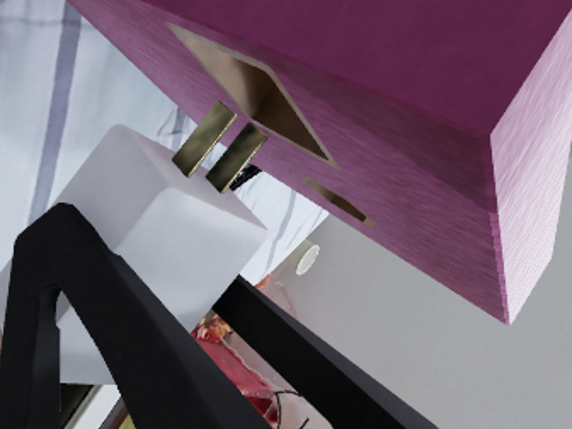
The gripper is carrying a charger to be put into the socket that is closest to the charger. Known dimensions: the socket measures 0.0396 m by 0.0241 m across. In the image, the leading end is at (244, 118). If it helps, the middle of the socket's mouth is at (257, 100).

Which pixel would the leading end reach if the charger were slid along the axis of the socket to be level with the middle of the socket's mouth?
(256, 102)
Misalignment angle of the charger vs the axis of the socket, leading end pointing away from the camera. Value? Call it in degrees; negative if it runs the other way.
-12
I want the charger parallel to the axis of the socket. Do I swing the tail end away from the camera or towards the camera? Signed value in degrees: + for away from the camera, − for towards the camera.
-12
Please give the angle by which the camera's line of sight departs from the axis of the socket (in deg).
78
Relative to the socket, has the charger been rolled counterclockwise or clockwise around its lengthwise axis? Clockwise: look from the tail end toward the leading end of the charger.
Counterclockwise
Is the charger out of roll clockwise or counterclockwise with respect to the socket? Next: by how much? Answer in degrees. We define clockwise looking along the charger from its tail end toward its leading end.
5° counterclockwise
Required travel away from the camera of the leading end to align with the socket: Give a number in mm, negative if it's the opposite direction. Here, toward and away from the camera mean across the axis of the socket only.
-2.5
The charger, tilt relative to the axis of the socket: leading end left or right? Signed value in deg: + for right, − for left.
2
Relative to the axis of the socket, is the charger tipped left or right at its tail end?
Left
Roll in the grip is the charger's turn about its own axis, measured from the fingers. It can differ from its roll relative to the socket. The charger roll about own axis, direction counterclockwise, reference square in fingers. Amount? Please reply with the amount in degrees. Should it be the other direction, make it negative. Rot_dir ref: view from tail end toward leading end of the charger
14
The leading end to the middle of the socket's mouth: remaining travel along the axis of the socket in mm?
4.5 mm
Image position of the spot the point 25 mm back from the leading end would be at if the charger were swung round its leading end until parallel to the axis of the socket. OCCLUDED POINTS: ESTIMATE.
(175, 212)
